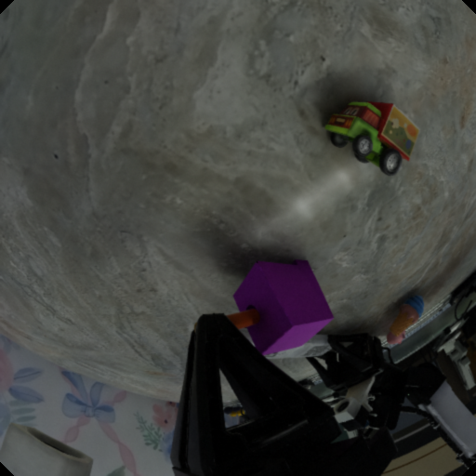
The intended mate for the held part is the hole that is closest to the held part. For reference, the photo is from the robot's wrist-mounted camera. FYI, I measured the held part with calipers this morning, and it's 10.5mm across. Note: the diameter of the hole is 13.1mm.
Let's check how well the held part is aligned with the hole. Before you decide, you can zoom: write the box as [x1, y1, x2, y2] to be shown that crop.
[210, 270, 310, 370]
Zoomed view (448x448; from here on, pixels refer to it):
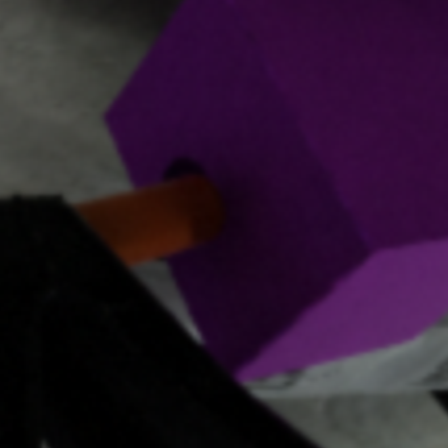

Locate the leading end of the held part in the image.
x=203, y=207

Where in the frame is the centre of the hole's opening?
x=185, y=198

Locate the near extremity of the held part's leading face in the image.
x=228, y=205

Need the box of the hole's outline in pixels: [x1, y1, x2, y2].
[160, 156, 211, 239]

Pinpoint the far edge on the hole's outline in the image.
x=160, y=199

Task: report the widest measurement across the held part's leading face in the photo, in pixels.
69 px

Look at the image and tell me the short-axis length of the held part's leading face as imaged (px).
47 px

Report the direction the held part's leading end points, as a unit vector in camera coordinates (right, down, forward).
[0.77, 0.01, 0.64]

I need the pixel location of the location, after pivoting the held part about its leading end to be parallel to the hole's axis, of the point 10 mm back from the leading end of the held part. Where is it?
x=147, y=210

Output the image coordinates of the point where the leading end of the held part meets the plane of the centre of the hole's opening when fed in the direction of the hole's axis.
x=214, y=206

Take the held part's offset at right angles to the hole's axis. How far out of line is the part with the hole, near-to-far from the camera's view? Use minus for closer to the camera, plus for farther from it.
-7.0 mm

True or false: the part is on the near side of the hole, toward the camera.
True

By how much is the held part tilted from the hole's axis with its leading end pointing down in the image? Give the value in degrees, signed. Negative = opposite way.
-9.5

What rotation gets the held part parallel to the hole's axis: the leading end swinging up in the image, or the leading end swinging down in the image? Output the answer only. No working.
Down

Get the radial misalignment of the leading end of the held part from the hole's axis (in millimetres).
7.2 mm
